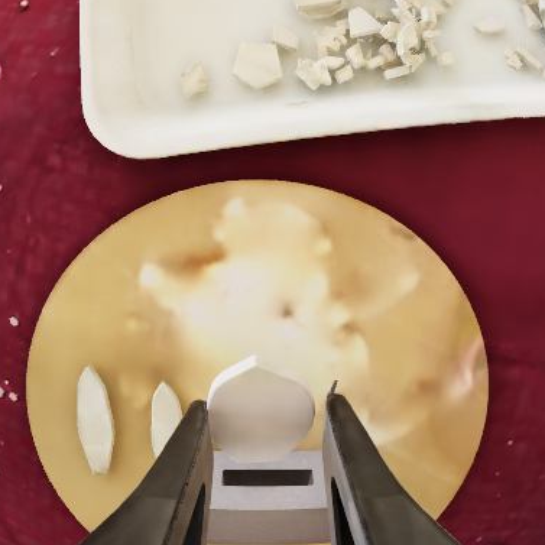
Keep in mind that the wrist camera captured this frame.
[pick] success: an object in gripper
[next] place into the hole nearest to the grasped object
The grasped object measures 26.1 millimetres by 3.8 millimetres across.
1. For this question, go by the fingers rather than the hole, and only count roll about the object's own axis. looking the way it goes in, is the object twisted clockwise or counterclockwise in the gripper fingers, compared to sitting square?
counterclockwise
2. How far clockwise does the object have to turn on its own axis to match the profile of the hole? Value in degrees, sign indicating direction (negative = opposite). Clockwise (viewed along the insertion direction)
1
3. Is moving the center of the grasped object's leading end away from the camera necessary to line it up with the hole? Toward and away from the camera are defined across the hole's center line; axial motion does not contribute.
Yes
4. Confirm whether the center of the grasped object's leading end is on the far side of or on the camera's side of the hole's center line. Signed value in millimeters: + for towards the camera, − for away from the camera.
5
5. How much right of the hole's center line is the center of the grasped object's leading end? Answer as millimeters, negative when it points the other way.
-4
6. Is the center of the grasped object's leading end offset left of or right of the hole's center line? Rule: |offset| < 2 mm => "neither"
Left
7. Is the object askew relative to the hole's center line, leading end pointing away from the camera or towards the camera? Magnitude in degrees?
Away, 1 deg
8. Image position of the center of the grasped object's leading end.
x=256, y=458
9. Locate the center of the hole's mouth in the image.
x=267, y=477
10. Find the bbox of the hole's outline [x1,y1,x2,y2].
[221, 468, 314, 485]
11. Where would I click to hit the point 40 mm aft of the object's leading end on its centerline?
x=261, y=364
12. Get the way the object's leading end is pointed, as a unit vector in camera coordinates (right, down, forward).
[-0.03, 0.90, 0.43]
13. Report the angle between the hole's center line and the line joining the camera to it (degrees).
28 deg
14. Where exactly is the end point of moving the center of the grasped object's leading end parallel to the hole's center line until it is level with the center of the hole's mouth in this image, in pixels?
x=255, y=490
